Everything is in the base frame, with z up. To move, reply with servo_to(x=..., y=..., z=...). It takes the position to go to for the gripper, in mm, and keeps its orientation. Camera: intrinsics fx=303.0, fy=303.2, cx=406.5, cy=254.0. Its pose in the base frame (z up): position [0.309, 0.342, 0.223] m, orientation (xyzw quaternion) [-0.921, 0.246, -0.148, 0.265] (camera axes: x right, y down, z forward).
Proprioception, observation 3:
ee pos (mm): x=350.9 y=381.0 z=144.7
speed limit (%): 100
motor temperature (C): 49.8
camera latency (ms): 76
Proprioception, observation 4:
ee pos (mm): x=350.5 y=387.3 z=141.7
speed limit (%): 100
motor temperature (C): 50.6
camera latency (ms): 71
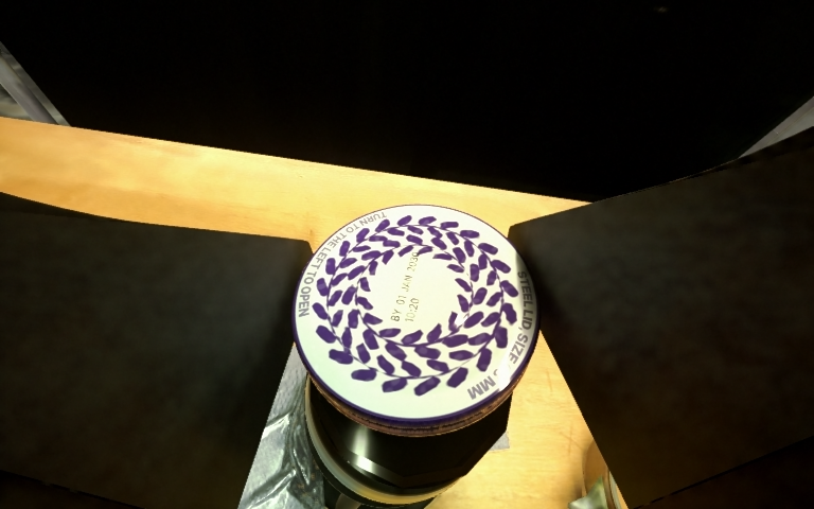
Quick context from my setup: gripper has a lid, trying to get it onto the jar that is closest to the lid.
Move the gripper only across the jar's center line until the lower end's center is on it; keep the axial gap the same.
servo_to(x=345.1, y=375.6, z=141.7)
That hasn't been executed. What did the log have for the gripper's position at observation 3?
x=350.9 y=381.0 z=144.7
